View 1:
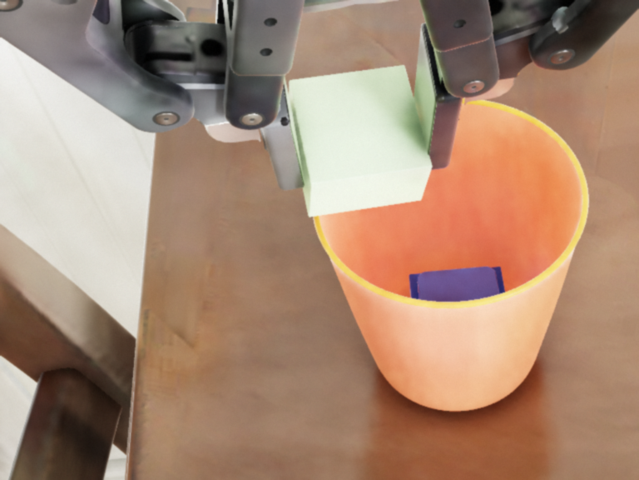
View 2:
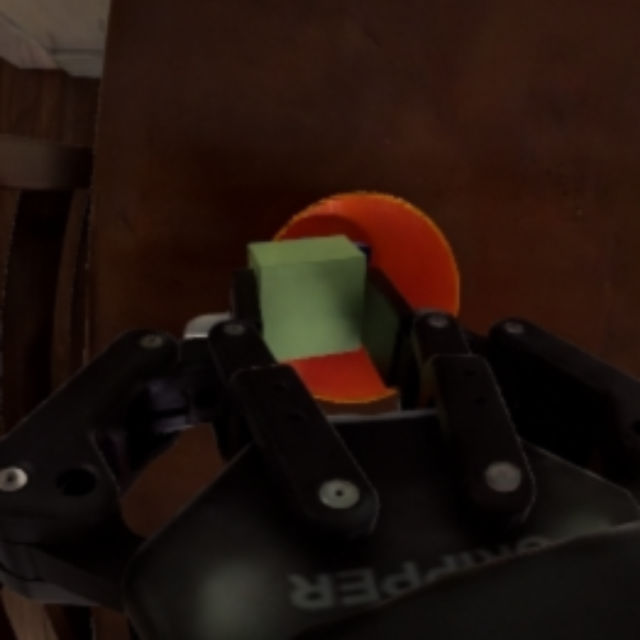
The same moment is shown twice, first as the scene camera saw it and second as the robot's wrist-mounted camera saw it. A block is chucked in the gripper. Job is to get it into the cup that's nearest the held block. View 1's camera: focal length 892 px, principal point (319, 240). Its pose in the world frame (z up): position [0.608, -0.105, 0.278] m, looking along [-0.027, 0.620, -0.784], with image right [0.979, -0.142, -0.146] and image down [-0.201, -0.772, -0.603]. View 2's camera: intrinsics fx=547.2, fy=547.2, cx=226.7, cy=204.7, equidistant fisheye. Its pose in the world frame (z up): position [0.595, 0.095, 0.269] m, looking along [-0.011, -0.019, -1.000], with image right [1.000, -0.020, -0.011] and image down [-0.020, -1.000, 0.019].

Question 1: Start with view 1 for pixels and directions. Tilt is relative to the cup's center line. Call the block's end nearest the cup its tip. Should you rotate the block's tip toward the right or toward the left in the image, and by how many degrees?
Toward the right, 10.4°
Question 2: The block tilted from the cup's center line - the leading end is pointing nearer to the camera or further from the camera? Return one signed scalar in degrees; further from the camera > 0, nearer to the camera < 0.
13.5
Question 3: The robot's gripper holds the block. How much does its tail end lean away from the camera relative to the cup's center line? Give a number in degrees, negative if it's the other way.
-13.5
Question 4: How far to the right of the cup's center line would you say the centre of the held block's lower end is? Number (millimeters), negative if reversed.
-24.8
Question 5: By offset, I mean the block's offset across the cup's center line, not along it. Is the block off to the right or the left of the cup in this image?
The left
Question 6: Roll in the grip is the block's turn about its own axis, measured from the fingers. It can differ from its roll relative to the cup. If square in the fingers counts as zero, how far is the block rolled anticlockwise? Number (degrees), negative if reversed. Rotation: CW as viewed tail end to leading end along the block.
3.6
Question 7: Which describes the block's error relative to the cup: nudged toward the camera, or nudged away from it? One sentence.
It's nudged away from the camera.
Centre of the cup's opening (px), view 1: (447, 193)
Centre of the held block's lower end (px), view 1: (353, 158)
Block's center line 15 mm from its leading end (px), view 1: (358, 130)
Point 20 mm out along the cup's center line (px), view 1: (444, 144)
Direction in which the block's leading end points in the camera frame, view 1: [-0.05, 0.42, 0.91]
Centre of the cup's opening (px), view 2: (360, 301)
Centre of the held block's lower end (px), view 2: (296, 285)
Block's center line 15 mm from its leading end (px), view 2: (309, 305)
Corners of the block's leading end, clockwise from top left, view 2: (247, 243), (344, 234), (340, 322), (249, 333)
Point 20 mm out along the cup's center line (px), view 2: (374, 313)
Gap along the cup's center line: 12.4 mm
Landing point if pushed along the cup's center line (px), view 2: (292, 279)
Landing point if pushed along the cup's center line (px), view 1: (358, 187)
